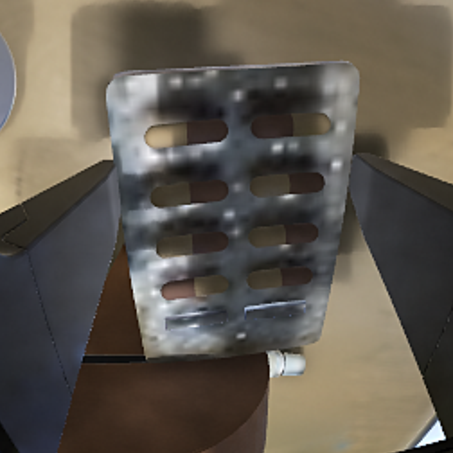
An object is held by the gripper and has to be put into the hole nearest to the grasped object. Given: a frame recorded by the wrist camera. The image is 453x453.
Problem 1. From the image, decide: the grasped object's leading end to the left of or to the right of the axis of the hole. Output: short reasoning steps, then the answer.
Leading end at (234, 355), hole at (124, 360)
Gap along the axis ≈ 2.1 mm
Pushed straight in, it lands at (234, 359)
Its miss has a component of 110.1 px to the right
Scale that way ≈ 2.94 px/mm
Offset = 110.1 / 2.94 = 37.4 mm
Answer: Right
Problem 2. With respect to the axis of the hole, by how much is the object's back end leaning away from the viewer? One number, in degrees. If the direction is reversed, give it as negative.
-15
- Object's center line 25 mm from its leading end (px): (235, 309)
